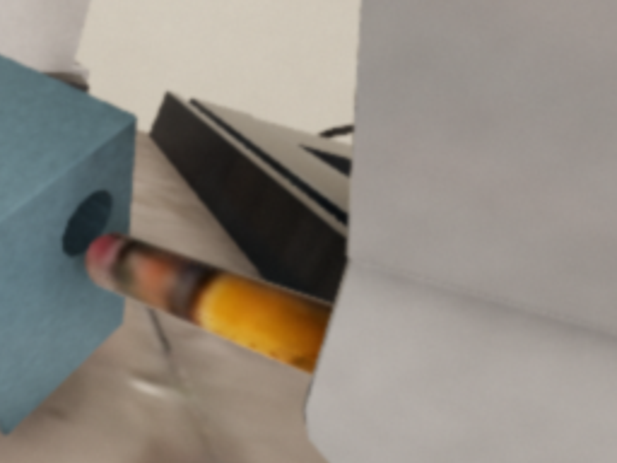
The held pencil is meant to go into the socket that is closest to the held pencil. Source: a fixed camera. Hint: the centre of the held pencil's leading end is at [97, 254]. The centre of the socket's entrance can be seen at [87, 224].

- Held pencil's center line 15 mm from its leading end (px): [190, 290]
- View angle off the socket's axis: 62.6°
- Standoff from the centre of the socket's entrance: 3 mm
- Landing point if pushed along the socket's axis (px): [81, 244]
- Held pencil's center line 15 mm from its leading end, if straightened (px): [183, 311]
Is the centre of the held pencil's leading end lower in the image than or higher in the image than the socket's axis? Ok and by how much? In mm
3 mm lower
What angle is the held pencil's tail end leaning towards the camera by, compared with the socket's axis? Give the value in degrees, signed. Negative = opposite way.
6.5
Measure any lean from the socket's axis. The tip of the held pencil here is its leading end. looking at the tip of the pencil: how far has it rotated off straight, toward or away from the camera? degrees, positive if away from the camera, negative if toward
+6.5°
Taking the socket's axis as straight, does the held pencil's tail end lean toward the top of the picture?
Yes
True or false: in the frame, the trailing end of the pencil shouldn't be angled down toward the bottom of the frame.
False
